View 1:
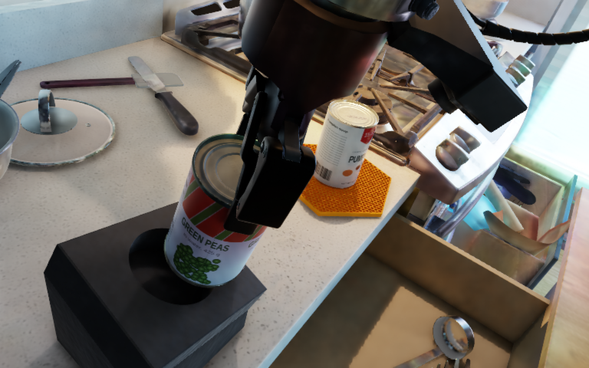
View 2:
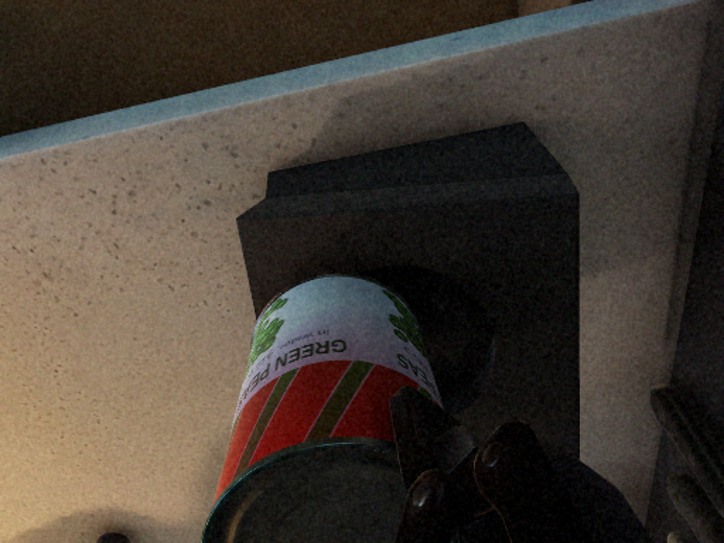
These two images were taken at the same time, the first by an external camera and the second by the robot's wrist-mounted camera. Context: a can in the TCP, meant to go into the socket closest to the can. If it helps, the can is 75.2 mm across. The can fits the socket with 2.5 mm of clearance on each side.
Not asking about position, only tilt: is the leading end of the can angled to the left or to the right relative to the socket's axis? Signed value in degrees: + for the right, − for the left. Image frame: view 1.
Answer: 7
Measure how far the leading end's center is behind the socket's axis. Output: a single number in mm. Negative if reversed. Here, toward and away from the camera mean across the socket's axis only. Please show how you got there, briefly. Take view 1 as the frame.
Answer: View 1: leading end at [206, 250], socket at [174, 264]
View 2: leading end at [337, 351], socket at [404, 348]
Let g be the gap along the axis, d the offset away from view 1's camera, and s the offset to the right in view 1
s ≈ 15.2 mm
In view 1 it looks 25.3 mm out along the axis: 0.69 g + 0.73 d - 0.02 s = 25.3
In view 2 it looks -27.5 mm across the axis (right is positive): -0.76 d - 0.64 s = -27.5
Solving: g = 12.4 mm, d = 23.4 mm
So: 23.4
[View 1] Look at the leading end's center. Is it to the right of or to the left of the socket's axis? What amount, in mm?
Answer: Right, 15.2 mm
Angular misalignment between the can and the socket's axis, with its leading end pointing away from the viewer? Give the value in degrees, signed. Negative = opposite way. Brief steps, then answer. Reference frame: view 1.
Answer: If it were straight, the can would be seen about 47° from end-on
It's seen about 35° from end-on
Its tail end leans 47 - 35 = 12° toward the viewer, so its leading end points away from the viewer
So: 12
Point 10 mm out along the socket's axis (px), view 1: [179, 257]
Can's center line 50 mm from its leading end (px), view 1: [221, 218]
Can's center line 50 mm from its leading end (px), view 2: [340, 419]
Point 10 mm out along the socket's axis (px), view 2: [401, 359]
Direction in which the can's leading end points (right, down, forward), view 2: [-0.05, -0.37, 0.93]
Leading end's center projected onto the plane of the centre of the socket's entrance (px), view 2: [344, 337]
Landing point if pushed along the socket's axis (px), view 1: [200, 258]
